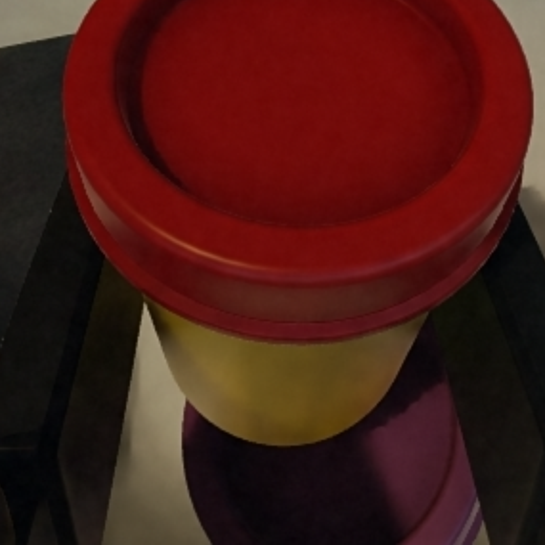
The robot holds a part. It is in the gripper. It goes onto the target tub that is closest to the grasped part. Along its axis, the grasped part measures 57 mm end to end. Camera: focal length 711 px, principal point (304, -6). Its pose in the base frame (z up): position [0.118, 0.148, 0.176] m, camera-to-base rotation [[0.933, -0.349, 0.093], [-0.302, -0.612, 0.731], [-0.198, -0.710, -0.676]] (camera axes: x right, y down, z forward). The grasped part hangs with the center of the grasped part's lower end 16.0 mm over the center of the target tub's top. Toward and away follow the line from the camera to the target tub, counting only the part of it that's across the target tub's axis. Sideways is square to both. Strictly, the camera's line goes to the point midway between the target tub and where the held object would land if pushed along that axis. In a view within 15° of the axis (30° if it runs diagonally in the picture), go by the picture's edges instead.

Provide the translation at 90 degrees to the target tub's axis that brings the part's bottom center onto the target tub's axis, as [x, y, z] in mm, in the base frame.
[0.4, -9.6, 0.0]
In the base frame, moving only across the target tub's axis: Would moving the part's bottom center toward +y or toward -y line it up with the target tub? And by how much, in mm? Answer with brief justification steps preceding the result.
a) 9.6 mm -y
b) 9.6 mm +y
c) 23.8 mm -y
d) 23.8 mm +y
Move to the right ≈ -1.4 mm, along [0.98, 0.19, 0.00]
Move away from the viewer ≈ -9.5 mm, along [-0.19, 0.98, 0.00]
y: -1.4 × 0.19 + -9.5 × 0.98 = -9.6 mm
Final answer: a
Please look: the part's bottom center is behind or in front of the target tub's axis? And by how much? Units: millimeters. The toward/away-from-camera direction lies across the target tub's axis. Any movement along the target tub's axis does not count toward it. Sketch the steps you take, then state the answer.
Bottom at (285, 306), target tub at (328, 407)
Gap along the axis ≈ 16.0 mm
Pushed straight on, it lands at (306, 347)
Its miss has a component of 62.3 px away from the viewer
Scale that way ≈ 6.58 px/mm
Offset = 62.3 / 6.58 = 9.5 mm
Final answer: 9.5 mm behind
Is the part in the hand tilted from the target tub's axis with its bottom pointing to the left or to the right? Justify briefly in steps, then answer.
Bottom at (285, 306)
50 mm back along its center line: (298, 99)
If it were straight, that would be at (176, 97)
The difference has a component of 104.1 px to the right
At about 10.28 px/mm, that's 104.1 / 10.28 = 10.1 mm
Its back end leans asin(10.1 / 50) = 12° that way, so its bottom points to the left
Final answer: left
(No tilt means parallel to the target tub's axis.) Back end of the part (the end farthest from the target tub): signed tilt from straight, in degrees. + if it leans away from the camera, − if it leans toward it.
-8°
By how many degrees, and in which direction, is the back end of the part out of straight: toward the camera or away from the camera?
8°, toward the camera
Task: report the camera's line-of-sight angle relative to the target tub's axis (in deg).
19
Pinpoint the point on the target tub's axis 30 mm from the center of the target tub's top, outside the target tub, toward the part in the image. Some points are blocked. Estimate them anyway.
(285, 330)
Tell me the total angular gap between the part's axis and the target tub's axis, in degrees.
14
